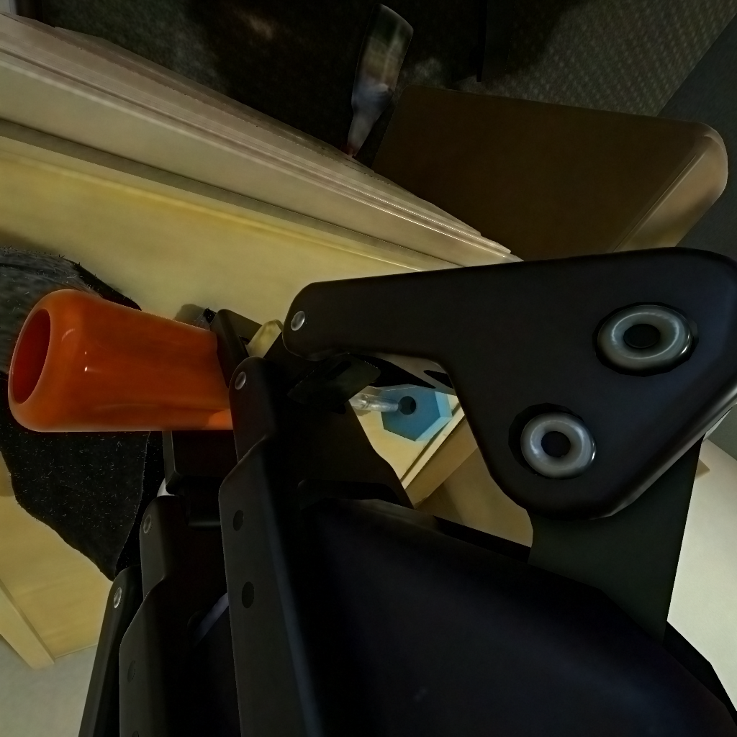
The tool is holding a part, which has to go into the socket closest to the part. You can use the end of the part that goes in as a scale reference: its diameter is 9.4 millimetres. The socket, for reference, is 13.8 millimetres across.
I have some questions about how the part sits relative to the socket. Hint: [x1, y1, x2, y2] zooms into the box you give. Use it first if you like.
[360, 360, 460, 460]
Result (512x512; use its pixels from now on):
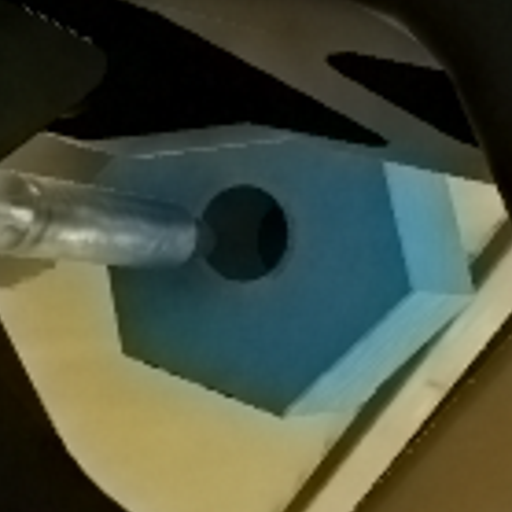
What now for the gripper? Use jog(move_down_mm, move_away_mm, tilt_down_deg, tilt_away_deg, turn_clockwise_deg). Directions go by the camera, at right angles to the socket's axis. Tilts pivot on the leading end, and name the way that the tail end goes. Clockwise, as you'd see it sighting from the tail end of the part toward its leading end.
jog(-1.7, -4.1, 0, 1, 0)
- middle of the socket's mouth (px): [242, 233]
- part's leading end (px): [211, 241]
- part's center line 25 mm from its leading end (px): [134, 230]
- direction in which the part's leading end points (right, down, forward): [0.49, 0.16, 0.86]
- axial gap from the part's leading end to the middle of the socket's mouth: 1.4 mm
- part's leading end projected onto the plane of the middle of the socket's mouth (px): [215, 241]
